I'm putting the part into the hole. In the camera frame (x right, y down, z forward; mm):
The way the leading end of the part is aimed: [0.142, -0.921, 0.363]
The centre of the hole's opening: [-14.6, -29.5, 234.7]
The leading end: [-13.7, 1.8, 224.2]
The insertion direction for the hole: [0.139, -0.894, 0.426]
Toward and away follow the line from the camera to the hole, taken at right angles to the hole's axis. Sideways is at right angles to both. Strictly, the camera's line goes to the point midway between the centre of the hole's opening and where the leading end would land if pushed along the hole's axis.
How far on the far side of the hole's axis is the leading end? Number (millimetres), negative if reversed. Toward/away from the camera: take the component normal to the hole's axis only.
3
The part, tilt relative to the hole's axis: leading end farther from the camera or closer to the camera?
closer
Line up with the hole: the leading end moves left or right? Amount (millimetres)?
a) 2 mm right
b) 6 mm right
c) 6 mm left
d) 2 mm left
c
